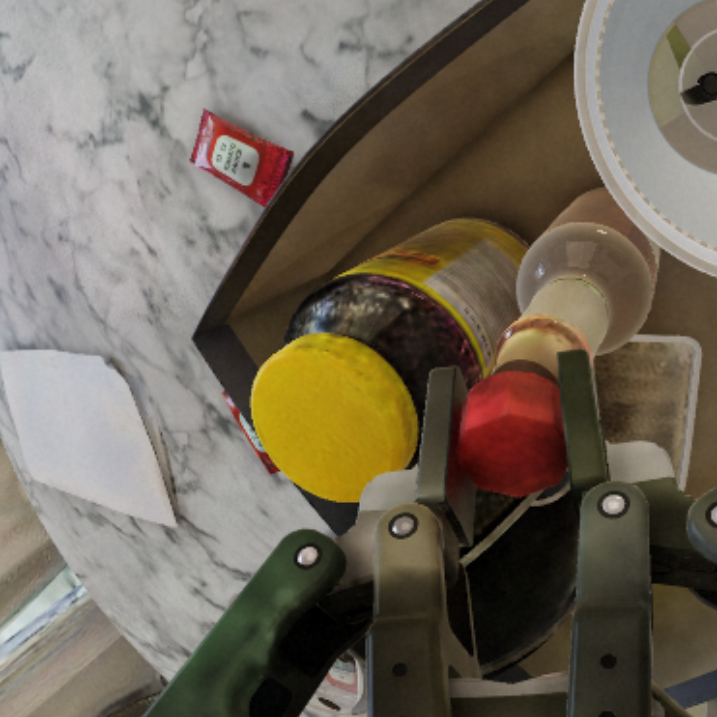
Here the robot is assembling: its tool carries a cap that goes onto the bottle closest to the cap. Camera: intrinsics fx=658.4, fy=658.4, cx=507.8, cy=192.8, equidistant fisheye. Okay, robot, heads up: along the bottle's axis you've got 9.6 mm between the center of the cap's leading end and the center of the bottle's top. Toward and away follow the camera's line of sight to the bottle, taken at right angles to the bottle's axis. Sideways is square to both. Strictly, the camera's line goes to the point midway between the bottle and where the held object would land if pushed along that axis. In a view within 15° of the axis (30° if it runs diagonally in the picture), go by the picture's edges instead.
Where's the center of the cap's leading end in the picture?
[515, 413]
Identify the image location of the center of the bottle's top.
[524, 394]
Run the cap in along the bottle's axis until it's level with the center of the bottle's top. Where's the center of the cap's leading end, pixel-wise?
[526, 395]
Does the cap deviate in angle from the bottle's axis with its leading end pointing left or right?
Left
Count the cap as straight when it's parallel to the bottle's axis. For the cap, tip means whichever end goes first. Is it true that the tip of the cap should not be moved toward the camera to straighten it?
Yes
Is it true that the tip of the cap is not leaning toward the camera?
No
